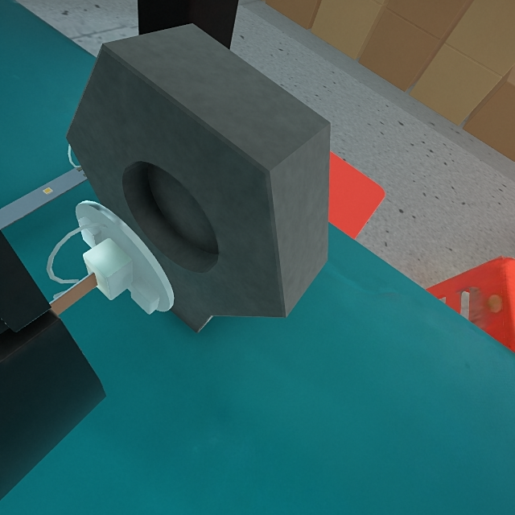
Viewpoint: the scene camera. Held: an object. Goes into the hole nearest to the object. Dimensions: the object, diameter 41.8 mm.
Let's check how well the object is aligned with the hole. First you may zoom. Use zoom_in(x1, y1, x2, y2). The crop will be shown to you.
zoom_in(10, 120, 310, 420)
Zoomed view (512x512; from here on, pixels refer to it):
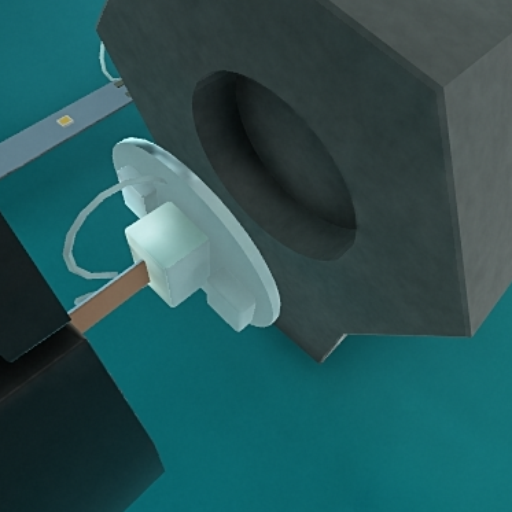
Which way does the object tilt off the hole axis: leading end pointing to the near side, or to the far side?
Near side
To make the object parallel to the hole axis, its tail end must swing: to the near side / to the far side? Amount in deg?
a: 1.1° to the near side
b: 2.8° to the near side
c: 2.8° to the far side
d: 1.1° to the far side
b
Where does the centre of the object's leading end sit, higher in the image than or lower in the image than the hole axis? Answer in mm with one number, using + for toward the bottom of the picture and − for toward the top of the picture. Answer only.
1
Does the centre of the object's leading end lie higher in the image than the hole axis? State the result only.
No
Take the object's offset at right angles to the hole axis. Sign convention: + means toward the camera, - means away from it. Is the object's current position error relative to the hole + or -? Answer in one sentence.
The error is -.
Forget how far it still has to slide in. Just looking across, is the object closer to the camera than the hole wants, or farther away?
farther away
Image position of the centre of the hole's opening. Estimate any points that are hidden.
[271, 175]
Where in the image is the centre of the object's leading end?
[202, 235]
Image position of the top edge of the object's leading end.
[124, 142]
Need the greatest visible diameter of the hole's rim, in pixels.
227
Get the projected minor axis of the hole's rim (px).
105
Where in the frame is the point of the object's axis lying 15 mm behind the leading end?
[130, 286]
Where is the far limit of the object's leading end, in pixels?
[179, 251]
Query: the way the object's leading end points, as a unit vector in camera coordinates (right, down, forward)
[0.60, -0.59, 0.54]
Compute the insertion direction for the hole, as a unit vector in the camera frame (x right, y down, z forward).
[0.56, -0.59, 0.58]
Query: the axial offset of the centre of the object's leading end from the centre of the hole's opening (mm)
17
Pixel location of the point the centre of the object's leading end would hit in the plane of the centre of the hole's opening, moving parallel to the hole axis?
[268, 186]
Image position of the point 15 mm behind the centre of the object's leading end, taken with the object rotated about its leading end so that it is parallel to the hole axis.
[131, 287]
